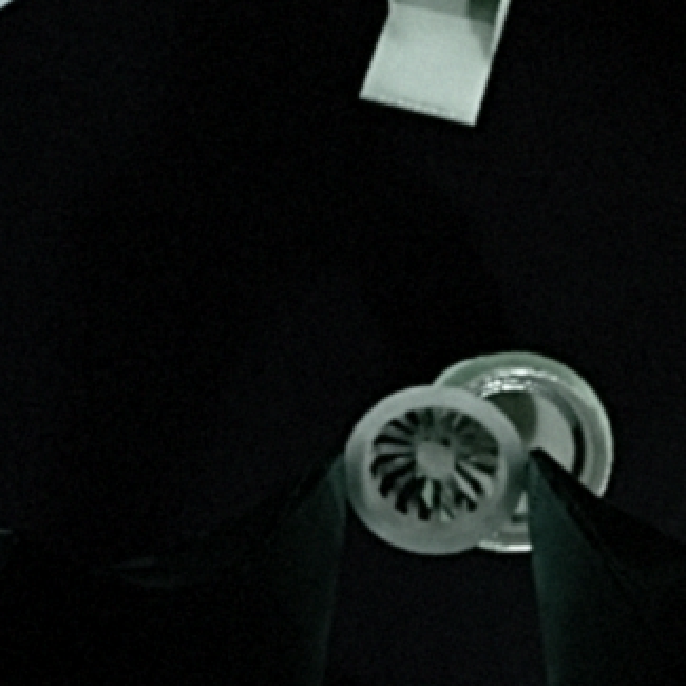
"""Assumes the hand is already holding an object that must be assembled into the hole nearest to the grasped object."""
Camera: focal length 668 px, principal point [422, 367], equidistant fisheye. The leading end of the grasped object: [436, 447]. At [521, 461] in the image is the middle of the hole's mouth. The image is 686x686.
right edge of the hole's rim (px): [606, 459]
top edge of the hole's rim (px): [521, 373]
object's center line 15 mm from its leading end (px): [434, 472]
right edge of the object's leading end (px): [497, 448]

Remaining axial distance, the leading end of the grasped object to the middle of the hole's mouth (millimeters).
Hard to tell from nearly end-on: roughly 10 to 30 mm. A look from the side would settle it.
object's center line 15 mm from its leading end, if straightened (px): [436, 455]
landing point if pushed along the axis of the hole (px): [436, 441]

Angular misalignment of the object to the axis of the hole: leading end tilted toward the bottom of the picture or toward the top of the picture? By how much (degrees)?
up, 16°

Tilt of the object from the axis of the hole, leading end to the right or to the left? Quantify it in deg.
right, 2°

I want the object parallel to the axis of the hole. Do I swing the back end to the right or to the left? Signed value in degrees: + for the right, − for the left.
+2

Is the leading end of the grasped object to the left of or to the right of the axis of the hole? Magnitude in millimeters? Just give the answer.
left, 23.1 mm

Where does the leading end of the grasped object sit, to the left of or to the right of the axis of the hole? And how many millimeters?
left, 23.1 mm

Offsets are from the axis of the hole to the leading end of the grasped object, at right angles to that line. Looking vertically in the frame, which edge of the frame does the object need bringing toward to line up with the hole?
The bottom edge

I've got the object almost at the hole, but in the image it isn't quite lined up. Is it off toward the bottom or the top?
top
